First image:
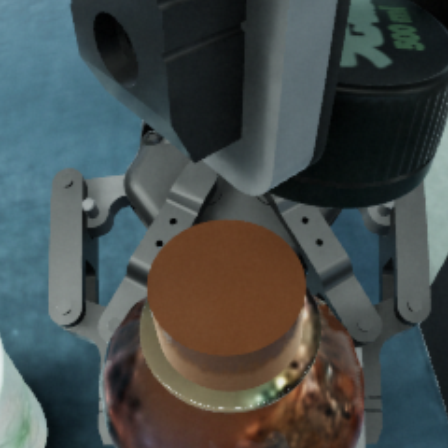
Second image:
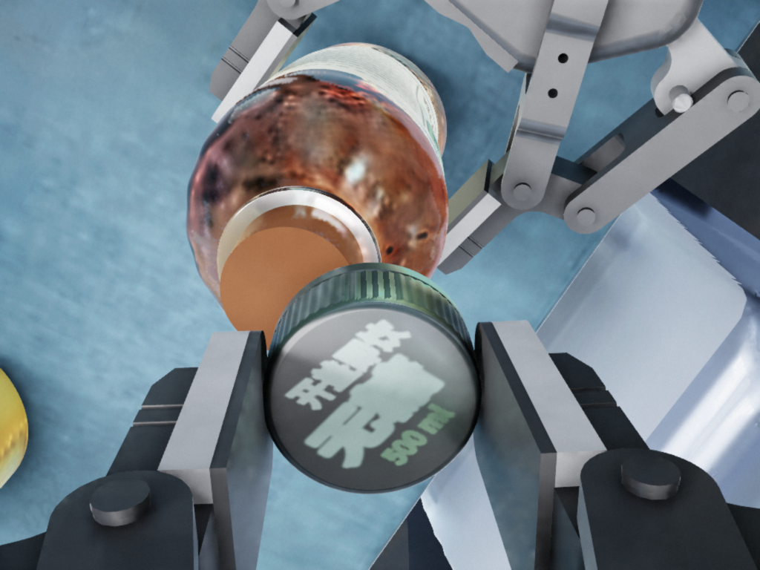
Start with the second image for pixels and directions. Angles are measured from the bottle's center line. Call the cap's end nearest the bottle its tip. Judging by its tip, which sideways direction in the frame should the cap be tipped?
Right
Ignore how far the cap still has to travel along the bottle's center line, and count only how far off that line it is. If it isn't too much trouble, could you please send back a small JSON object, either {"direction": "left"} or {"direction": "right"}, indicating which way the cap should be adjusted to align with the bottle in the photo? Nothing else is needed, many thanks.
{"direction": "left"}
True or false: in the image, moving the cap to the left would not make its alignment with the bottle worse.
True
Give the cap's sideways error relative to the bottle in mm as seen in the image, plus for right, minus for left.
+15.5 mm
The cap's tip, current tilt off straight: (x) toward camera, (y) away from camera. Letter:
y
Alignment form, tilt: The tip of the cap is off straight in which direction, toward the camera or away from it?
The tip is off straight by 2° away from the camera.
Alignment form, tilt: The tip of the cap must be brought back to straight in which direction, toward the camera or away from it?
The tip must be brought back 2° toward the camera.
